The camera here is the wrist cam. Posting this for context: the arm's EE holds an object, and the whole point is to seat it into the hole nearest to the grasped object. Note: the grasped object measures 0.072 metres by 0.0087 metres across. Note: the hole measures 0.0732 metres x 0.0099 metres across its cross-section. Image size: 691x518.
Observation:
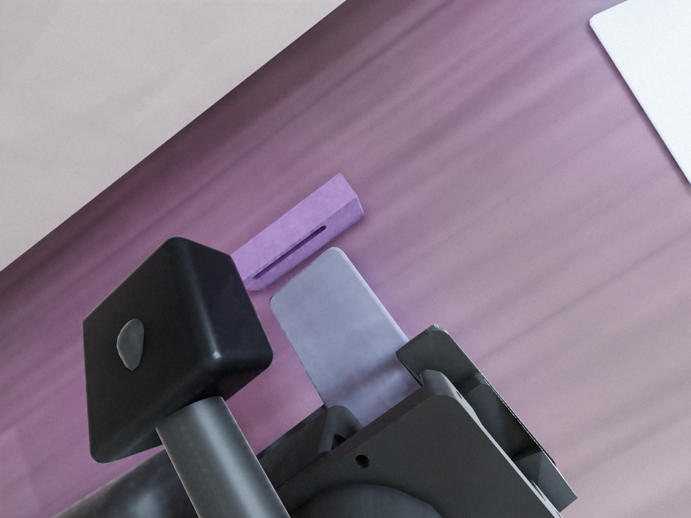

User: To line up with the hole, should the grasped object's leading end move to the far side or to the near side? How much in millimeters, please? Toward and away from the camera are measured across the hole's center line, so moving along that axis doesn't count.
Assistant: Unclear from this view: probably between 9 mm to the near side and 1 mm to the far side. A closer look or another angle would help.

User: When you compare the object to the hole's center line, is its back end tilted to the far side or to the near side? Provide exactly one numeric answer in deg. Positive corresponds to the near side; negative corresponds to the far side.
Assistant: 7

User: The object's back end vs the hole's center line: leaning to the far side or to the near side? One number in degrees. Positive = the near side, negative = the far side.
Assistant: 7

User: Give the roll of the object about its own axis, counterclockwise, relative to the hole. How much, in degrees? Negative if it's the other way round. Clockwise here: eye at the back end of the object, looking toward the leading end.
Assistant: 5

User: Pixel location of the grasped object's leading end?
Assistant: (300, 272)

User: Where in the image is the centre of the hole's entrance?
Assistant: (288, 253)

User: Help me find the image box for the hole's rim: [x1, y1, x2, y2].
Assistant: [250, 225, 325, 280]

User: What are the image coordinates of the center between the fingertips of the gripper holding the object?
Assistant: (373, 380)

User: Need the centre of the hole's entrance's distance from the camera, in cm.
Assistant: 20.7 cm

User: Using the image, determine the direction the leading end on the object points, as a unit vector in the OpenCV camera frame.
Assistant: [-0.56, -0.76, 0.32]

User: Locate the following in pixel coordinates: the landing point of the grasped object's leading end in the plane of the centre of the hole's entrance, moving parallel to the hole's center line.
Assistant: (288, 253)
